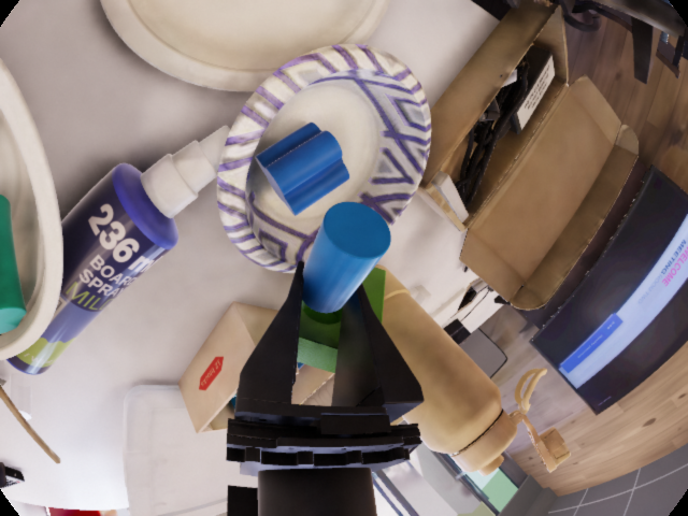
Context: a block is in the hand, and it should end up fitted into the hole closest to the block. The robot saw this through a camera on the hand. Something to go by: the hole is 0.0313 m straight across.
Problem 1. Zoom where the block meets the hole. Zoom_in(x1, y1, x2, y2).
zoom_in(180, 90, 450, 360)
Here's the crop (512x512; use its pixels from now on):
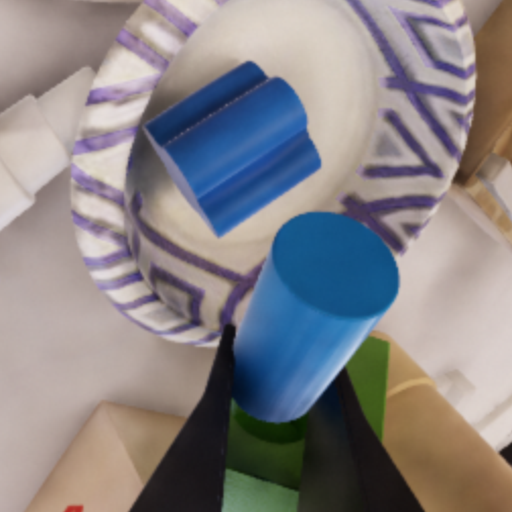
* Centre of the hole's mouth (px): [273, 409]
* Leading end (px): [272, 377]
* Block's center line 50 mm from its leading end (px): [325, 283]
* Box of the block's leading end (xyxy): [224, 335, 318, 423]
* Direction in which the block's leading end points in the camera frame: [-0.30, 0.52, 0.80]
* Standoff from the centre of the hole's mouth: 28.2 mm
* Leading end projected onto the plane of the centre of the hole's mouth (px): [253, 436]
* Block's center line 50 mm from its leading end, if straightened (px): [318, 235]

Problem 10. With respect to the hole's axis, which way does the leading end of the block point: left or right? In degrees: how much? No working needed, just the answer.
Left, 6°

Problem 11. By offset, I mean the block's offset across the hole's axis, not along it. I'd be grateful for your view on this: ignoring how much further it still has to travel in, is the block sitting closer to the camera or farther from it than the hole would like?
closer

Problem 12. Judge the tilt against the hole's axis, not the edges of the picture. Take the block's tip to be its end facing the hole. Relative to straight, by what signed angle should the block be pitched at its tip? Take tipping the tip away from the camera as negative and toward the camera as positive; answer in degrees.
+19°

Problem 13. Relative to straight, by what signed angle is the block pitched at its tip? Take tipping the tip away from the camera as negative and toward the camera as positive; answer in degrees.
-19°

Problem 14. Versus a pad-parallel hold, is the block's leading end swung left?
No
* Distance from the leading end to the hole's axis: 15.7 mm
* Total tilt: 20°
